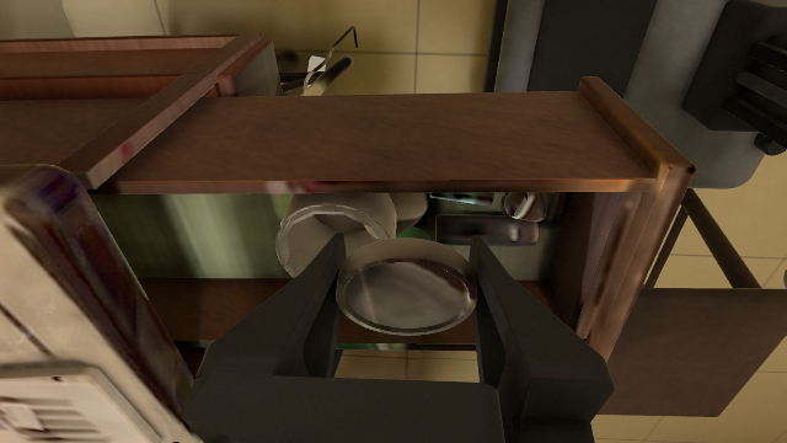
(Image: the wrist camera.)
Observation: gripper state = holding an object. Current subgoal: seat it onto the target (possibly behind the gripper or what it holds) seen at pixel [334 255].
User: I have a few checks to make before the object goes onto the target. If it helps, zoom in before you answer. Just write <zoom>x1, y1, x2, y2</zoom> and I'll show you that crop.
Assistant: <zoom>240, 63, 620, 443</zoom>
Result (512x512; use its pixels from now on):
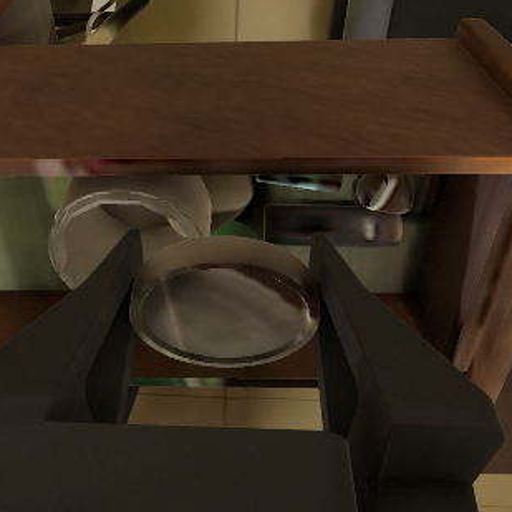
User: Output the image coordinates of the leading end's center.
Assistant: (224, 294)
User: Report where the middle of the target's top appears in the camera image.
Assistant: (127, 259)
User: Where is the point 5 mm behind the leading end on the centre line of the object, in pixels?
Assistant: (224, 309)
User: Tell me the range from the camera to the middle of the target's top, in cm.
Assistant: 17.6 cm
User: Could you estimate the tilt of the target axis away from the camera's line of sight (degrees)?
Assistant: 42.7 deg
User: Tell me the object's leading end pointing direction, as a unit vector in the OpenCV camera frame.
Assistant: [0.04, -0.73, 0.68]
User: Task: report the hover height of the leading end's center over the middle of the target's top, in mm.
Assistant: 13.6 mm
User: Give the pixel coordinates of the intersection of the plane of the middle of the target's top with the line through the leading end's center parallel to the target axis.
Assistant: (225, 263)
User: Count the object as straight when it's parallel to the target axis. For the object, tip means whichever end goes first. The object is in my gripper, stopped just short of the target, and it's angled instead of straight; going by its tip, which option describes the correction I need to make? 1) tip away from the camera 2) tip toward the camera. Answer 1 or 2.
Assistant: 1
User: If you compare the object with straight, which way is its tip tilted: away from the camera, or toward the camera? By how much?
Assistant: Toward the camera, 9.9 degrees
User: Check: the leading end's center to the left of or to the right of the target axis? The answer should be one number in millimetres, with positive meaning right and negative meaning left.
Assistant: +30.0
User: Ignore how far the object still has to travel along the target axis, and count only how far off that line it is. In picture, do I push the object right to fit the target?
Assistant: No
